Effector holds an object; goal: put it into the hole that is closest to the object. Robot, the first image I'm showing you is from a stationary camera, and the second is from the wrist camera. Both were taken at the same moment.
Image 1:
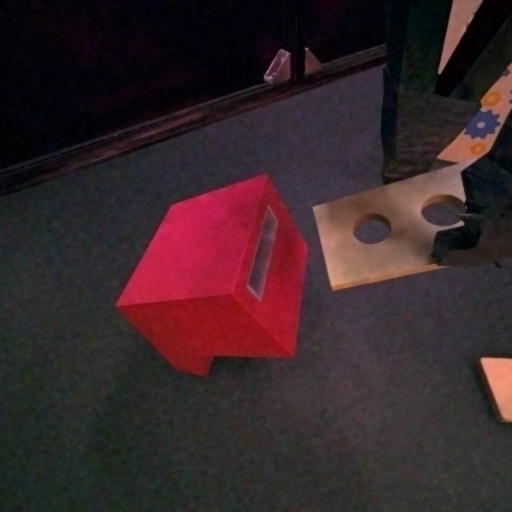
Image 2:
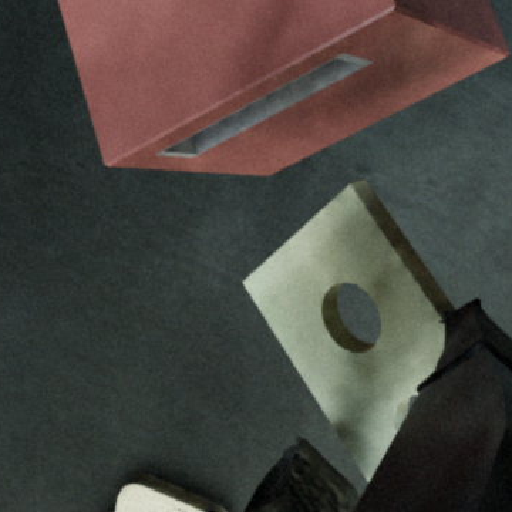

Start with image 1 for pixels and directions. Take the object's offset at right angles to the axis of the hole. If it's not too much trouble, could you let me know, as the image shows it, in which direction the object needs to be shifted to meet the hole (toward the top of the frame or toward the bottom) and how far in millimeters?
Toward the top of the frame, 2.3 mm

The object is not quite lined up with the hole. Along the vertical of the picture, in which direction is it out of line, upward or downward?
Downward

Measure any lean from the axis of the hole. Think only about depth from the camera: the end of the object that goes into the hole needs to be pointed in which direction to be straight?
Away from the camera

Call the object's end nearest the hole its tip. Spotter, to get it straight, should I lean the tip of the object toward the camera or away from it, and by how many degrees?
Away from the camera, 14°

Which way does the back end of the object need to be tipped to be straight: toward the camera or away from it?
The back end needs to be tipped toward the camera.

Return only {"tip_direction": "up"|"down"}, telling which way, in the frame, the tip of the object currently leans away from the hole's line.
{"tip_direction": "down"}
